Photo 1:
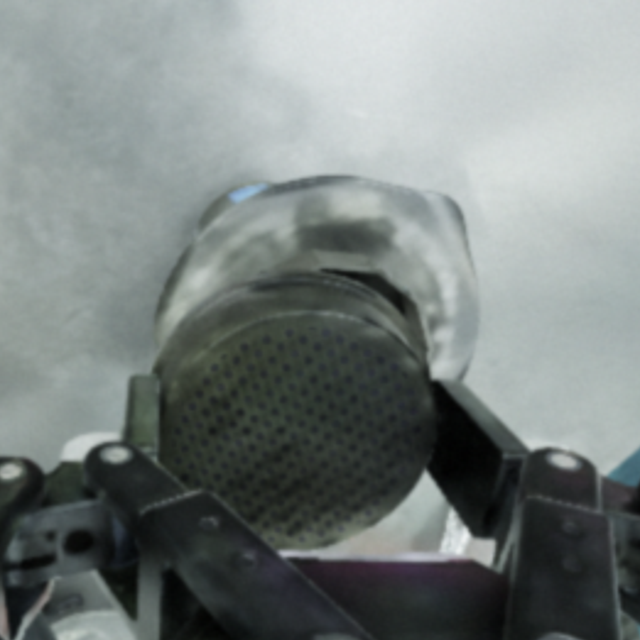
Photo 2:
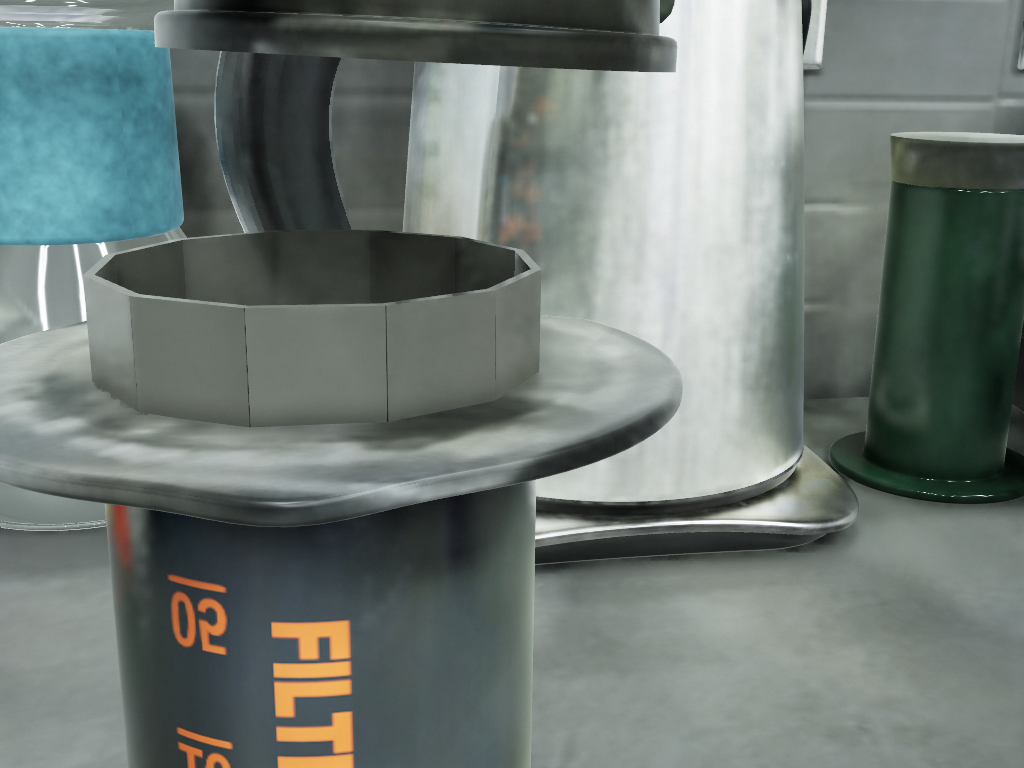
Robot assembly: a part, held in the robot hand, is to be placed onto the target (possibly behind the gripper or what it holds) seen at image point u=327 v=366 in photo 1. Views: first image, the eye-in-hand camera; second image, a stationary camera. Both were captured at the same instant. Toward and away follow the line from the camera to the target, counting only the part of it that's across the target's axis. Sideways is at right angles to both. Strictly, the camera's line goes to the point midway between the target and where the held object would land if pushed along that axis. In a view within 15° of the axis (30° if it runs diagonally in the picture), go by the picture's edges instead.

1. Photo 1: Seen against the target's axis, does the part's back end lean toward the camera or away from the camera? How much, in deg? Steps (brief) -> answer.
If it were straight, the part would be seen about 31° from end-on
It's seen about 30° from end-on
Its back end leans 31 - 30 = 1° toward the camera, so its leading end points away from the camera
Final answer: Toward, 1°

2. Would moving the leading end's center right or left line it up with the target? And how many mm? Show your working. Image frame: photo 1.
Leading end at [283, 409], target at [327, 366]
Gap along the axis ≈ 27.3 mm
Pushed straight on, it lands at [266, 366]
Its miss has a component of 54.5 px left
Scale that way ≈ 3.42 px/mm
Offset = 54.5 / 3.42 = 15.9 mm
Final answer: Right, 15.9 mm

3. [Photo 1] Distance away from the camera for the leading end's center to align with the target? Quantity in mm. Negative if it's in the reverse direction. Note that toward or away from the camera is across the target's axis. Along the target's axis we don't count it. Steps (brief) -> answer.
Photo 1: leading end at [283, 409], target at [327, 366]
Photo 2: leading end at [419, 63], target at [318, 261]
Let g be the gap along the axis, d the offset away from photo 1's camera, and s the offset to the right in photo 1
s ≈ -15.9 mm
In photo 1 it looks 3.8 mm out along the axis: 0.48 g + 0.87 d + 0.07 s = 3.8
In photo 2 it looks 28.7 mm out along the axis: 0.99 g + 0.08 d - 0.15 s = 28.7
Solving: g = 27.3 mm, d = -9.4 mm
Final answer: +9.4
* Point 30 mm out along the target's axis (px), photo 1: [356, 414]
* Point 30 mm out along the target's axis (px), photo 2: [311, 42]
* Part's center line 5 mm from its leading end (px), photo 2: [420, 27]
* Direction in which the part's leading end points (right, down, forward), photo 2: [-0.04, 0.96, 0.26]
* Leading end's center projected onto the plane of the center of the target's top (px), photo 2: [421, 248]

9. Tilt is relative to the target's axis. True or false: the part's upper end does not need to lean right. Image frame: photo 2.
true

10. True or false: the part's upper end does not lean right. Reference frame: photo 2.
false
